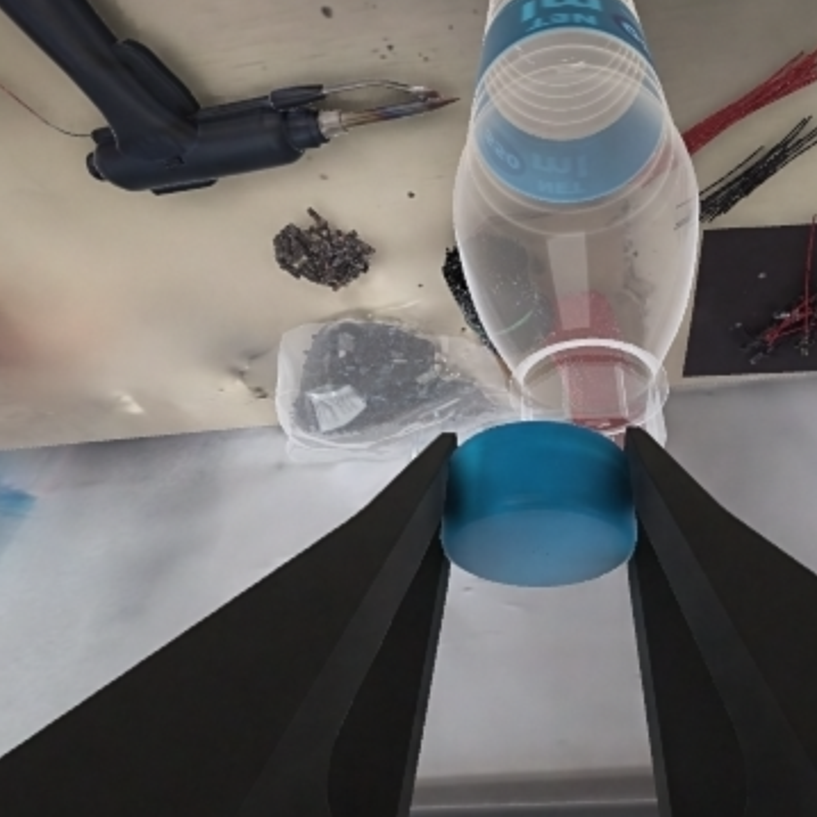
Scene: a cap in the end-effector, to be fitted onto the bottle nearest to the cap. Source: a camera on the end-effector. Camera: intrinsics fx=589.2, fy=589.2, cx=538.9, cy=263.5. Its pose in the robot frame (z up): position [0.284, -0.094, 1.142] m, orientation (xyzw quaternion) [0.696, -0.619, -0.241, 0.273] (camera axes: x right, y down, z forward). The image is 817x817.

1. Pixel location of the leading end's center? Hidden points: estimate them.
[538, 471]
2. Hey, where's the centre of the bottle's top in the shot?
[592, 452]
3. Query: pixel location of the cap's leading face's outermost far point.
[543, 513]
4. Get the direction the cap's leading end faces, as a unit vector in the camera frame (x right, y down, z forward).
[0.00, -0.66, 0.75]
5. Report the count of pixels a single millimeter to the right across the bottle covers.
5.6
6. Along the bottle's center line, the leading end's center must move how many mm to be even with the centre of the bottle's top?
2.1 mm
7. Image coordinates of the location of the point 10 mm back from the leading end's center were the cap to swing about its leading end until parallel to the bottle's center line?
[539, 526]
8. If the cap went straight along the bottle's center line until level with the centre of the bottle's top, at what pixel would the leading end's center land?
[538, 460]
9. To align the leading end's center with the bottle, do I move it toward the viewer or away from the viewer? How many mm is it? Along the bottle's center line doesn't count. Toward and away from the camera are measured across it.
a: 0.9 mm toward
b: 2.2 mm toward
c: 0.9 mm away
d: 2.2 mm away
b
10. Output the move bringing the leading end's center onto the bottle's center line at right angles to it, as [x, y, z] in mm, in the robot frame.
[3.8, -9.3, 0.0]
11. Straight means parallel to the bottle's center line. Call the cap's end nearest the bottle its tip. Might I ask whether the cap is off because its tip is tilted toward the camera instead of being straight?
No
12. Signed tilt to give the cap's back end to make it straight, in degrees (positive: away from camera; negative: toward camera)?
+2°
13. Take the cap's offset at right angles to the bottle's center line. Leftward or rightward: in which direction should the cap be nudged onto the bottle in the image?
Rightward
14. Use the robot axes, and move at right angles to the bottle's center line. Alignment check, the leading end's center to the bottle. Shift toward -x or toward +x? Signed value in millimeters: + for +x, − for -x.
3.8
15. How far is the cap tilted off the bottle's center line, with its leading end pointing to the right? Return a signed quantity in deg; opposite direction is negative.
0
